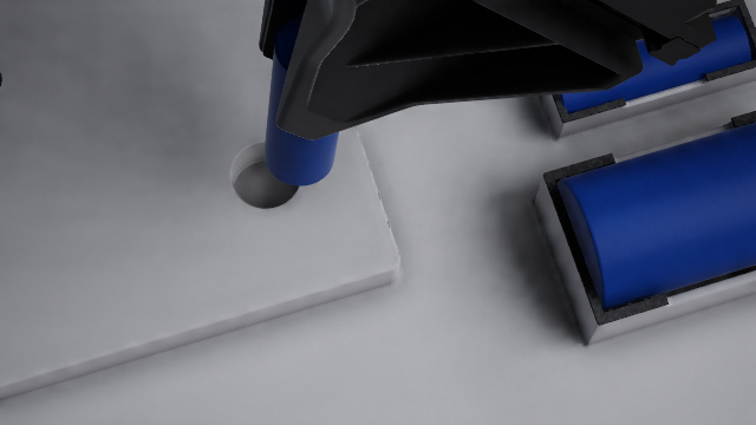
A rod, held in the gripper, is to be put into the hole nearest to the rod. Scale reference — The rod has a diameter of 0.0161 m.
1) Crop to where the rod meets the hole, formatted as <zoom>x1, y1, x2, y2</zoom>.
<zoom>160, 50, 400, 290</zoom>
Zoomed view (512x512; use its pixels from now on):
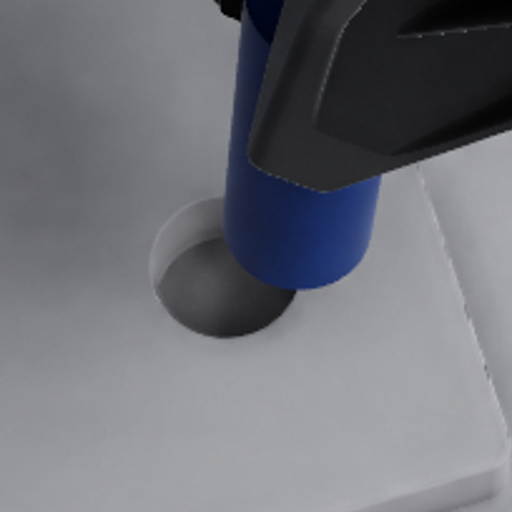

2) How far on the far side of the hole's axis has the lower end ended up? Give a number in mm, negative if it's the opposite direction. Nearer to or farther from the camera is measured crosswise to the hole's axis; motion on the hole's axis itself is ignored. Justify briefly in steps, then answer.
Lower end at (297, 224), hole at (225, 266)
Gap along the axis ≈ 24.6 mm
Pushed straight in, it lands at (297, 299)
Its miss has a component of 35.0 px towards the camera
Scale that way ≈ 8.37 px/mm
Offset = 35.0 / 8.37 = 4.2 mm
Answer: -4.2

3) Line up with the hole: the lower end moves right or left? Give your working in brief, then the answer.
Lower end at (297, 224), hole at (225, 266)
Gap along the axis ≈ 24.6 mm
Pushed straight in, it lands at (297, 299)
Its miss has a component of 70.9 px right
Scale that way ≈ 8.87 px/mm
Offset = 70.9 / 8.87 = 8.0 mm
Answer: left

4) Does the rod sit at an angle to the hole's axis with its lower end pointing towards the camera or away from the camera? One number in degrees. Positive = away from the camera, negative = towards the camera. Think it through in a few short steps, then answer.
Lower end at (297, 224)
10 mm back along its center line: (303, 181)
If it were straight, that would be at (296, 192)
The difference has a component of 10.8 px away from the camera
At about 8.94 px/mm, that's 10.8 / 8.94 = 1.2 mm
Its back end leans asin(1.2 / 10) = 7° that way, so its lower end points towards the camera
Answer: -7

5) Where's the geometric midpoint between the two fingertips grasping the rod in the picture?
(266, 98)

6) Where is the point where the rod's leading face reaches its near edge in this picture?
(300, 292)

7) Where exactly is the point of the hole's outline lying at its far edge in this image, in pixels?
(223, 196)

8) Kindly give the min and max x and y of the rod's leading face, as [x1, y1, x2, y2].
[222, 158, 372, 291]

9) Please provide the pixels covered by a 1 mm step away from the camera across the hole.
8.4

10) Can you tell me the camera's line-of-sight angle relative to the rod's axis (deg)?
27

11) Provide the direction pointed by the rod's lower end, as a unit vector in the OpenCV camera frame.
[-0.10, 0.43, 0.90]
